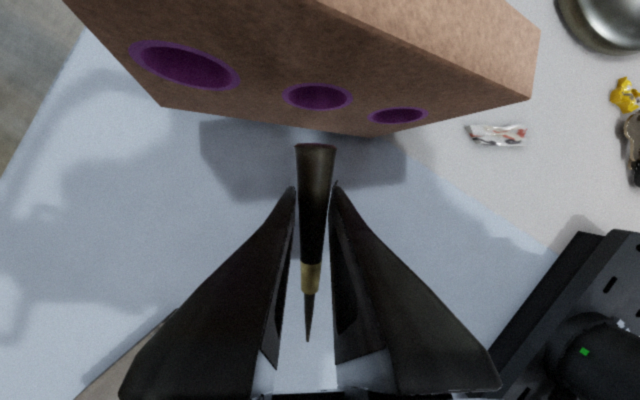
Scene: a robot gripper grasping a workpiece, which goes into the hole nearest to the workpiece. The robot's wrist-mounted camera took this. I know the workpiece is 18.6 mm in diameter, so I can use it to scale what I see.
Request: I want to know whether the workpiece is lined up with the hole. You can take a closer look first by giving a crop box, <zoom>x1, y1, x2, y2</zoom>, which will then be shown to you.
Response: <zoom>190, 40, 510, 360</zoom>
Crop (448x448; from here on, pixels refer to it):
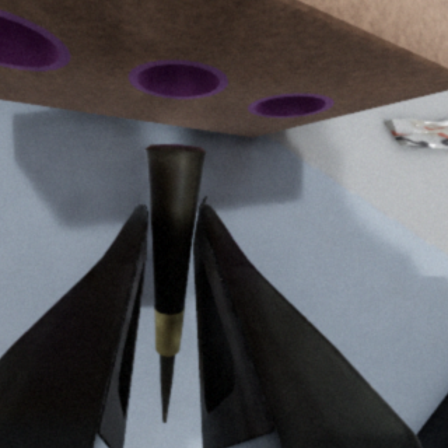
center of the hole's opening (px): [178, 82]
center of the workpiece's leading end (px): [176, 143]
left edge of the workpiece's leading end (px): [147, 142]
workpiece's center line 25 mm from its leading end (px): [173, 224]
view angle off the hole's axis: 70°
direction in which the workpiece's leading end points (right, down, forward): [0.05, -0.97, -0.25]
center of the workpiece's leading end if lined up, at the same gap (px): [176, 144]
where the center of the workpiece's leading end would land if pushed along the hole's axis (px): [178, 82]
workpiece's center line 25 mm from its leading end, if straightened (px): [173, 227]
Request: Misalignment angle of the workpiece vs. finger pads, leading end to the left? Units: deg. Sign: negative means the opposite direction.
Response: 2
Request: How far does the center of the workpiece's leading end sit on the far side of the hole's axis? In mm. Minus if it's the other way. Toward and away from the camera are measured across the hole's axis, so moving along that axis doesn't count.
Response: -0.6
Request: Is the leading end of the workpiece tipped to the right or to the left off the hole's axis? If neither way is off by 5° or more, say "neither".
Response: neither
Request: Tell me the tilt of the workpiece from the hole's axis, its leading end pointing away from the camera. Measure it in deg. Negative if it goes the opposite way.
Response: -8
